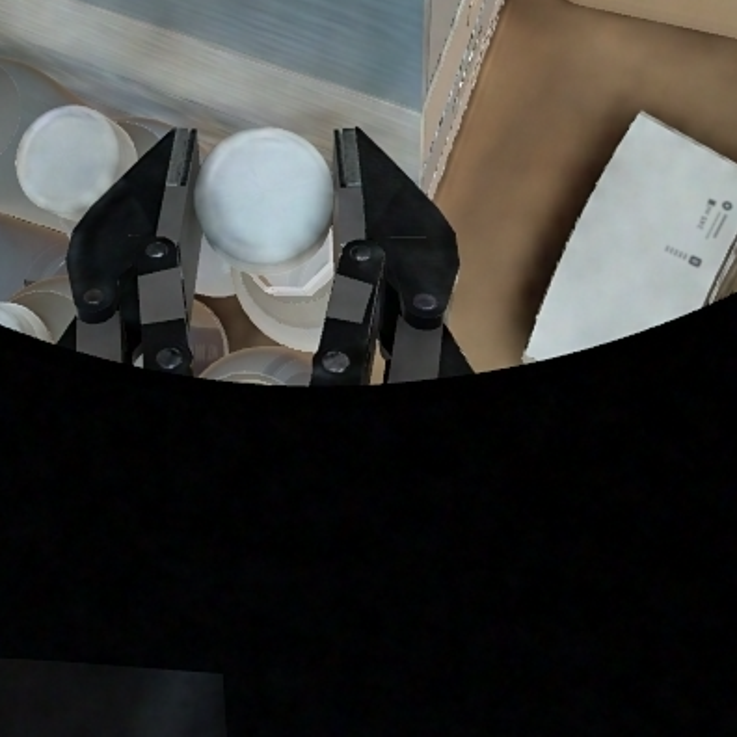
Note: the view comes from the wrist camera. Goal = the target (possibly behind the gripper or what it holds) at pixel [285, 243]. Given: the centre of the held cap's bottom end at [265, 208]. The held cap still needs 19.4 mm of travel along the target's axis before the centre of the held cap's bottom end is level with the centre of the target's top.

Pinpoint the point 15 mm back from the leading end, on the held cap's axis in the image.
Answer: [263, 194]

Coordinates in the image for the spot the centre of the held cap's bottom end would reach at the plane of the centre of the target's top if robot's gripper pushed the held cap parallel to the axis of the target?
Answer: [278, 220]

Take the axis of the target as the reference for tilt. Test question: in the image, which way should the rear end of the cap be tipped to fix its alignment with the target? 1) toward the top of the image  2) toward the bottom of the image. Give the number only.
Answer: 2

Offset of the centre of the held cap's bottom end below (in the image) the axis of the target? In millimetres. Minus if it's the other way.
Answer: -6.2

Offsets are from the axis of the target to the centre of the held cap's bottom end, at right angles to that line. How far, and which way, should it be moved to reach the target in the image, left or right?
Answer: 1.8 mm right

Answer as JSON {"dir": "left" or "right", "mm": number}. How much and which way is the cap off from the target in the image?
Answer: {"dir": "left", "mm": 1.8}

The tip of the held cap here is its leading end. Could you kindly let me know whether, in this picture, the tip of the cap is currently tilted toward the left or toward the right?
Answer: The tip is tilted toward the left.

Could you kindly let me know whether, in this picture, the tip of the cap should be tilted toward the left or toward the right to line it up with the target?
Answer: The tip should be tilted toward the right.

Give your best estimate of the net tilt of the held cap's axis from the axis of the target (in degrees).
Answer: 9 degrees
